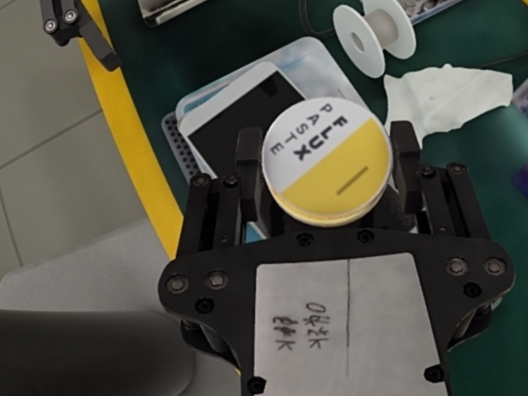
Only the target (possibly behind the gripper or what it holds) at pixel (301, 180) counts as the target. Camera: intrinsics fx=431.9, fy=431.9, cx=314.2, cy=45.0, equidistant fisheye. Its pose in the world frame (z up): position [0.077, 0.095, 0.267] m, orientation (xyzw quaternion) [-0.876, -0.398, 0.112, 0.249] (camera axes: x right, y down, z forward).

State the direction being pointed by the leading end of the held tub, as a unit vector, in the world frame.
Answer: [0.04, -0.02, -1.00]
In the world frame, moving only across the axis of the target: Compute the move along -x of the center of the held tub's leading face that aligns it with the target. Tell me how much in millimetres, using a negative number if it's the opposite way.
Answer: 12.1
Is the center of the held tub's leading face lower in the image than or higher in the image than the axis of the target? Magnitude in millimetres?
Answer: lower, 5.9 mm
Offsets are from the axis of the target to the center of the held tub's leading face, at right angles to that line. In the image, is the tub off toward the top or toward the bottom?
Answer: Bottom
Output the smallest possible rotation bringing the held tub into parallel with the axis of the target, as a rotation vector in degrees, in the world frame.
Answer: [1, 2, 0]
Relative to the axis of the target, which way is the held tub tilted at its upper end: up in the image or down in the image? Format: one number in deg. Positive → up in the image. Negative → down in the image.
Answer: 2.2
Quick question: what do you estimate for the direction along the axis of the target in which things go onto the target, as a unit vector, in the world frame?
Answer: [0.00, 0.00, -1.00]
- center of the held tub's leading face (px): x=326, y=167
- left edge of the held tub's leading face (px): x=265, y=167
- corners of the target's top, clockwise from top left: x=173, y=124, x=269, y=54, x=443, y=232, x=341, y=327
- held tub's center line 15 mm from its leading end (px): x=327, y=155
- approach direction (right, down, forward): [0.00, 0.53, 0.85]
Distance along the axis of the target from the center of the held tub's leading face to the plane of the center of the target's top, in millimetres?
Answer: Hard to tell from nearly end-on: probably 32 to 55 mm. A look from the side would help.
